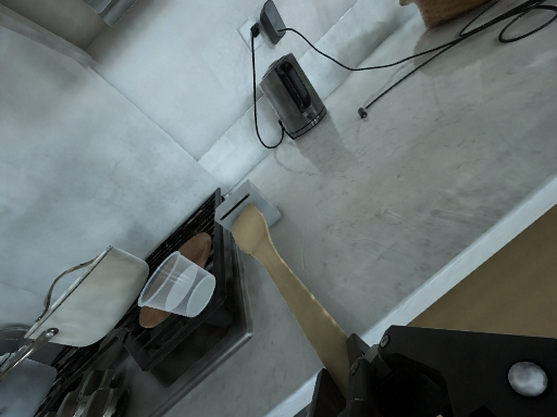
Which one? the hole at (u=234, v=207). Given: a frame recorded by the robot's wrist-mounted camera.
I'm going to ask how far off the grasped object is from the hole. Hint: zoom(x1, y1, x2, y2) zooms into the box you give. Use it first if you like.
zoom(180, 140, 380, 340)
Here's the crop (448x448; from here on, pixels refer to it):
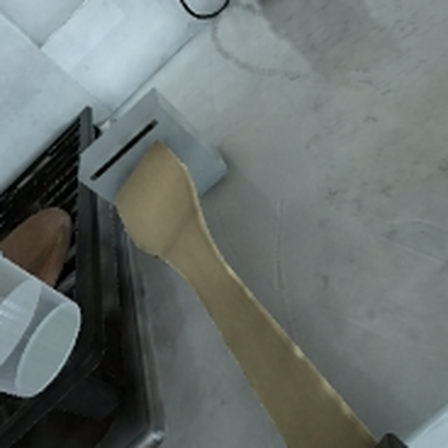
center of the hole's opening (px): [123, 150]
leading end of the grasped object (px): [135, 169]
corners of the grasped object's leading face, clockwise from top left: [153, 140], [156, 142], [117, 198], [114, 197]
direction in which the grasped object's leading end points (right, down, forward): [-0.45, -0.35, 0.82]
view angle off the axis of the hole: 26 degrees
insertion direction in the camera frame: [-0.24, -0.45, 0.86]
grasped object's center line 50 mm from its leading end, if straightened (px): [139, 205]
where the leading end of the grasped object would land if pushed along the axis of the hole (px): [134, 165]
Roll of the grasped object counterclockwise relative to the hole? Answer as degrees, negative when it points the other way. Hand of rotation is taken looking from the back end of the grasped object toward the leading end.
9
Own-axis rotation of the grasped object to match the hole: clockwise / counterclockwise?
clockwise
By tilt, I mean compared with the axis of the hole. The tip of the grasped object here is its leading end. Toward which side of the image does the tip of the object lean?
Left
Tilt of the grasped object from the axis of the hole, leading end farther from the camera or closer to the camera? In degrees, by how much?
farther, 5 degrees
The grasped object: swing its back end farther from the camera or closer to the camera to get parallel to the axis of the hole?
farther
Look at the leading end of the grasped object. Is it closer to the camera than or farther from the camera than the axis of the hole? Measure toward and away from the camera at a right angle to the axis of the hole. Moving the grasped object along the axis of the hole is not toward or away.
farther
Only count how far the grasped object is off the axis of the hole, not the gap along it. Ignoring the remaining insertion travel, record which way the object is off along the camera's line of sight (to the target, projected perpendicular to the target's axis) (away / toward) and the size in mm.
Away, 14 mm
